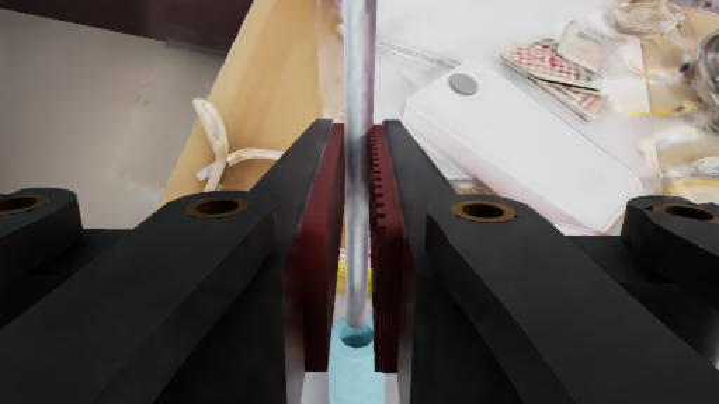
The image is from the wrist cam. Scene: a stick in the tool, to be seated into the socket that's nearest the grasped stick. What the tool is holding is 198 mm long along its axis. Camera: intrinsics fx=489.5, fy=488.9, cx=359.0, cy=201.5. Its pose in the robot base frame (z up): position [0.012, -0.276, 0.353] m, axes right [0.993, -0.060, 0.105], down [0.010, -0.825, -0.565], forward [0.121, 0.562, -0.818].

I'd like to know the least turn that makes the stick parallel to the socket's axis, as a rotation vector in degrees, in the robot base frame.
[-8, 0, -1]

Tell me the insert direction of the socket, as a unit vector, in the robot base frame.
[0.07, -0.41, -0.91]

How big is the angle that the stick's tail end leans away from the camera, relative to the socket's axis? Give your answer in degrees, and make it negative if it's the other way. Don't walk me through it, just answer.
-8

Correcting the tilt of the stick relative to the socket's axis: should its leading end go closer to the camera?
yes

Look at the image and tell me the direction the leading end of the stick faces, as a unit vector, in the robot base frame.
[0.07, -0.27, -0.96]

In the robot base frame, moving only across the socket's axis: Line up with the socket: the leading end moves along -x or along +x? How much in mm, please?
-x, 0.3 mm

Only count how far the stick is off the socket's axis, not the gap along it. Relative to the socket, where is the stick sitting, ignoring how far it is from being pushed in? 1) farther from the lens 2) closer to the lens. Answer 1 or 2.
1

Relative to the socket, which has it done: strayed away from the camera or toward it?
away
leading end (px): [356, 320]
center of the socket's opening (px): [356, 335]
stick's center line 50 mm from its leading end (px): [357, 212]
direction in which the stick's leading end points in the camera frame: [-0.01, 0.76, 0.64]
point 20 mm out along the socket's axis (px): [356, 290]
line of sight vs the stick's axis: 36°
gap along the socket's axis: 1.4 mm
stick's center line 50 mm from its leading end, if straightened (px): [356, 196]
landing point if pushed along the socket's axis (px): [356, 323]
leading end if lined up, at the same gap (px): [356, 332]
